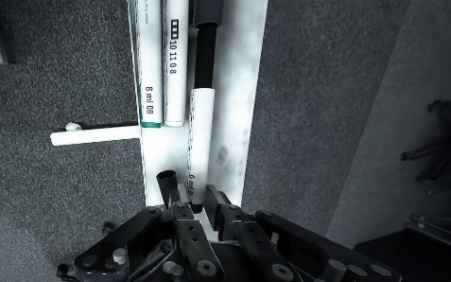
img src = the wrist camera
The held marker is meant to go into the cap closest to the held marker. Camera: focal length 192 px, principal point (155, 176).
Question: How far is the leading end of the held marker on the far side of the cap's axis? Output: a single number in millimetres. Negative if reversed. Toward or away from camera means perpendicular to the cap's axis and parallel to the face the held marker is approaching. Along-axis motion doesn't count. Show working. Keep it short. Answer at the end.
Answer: Leading end at (207, 31), cap at (207, 25)
Gap along the axis ≈ 4.2 mm
Pushed straight in, it lands at (207, 24)
Its miss has a component of 1.3 px towards the camera
Scale that way ≈ 0.5 px/mm
Offset = 1.3 / 0.5 = 2.6 mm
Final answer: -2.6
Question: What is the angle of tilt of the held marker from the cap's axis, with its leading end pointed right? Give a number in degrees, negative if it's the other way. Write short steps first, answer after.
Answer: Leading end at (207, 31)
50 mm back along its center line: (201, 106)
If it were straight, that would be at (199, 106)
The difference has a component of 1.8 px right
At about 1.3 px/mm, that's 1.8 / 1.3 = 1.4 mm
Its tail end leans asin(1.4 / 50) = 2° that way, so its leading end points left
Final answer: -2
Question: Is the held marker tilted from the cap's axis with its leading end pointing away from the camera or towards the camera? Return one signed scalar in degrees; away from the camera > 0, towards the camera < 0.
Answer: 8
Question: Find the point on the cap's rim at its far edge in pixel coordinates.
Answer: (206, 28)
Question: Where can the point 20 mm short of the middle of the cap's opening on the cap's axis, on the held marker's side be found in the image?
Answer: (203, 58)
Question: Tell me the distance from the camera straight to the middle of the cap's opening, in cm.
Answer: 17.6 cm
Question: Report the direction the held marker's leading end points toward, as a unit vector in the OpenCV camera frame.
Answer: [0.02, -0.97, -0.24]
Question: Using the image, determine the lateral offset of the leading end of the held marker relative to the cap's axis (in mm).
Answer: 2.6
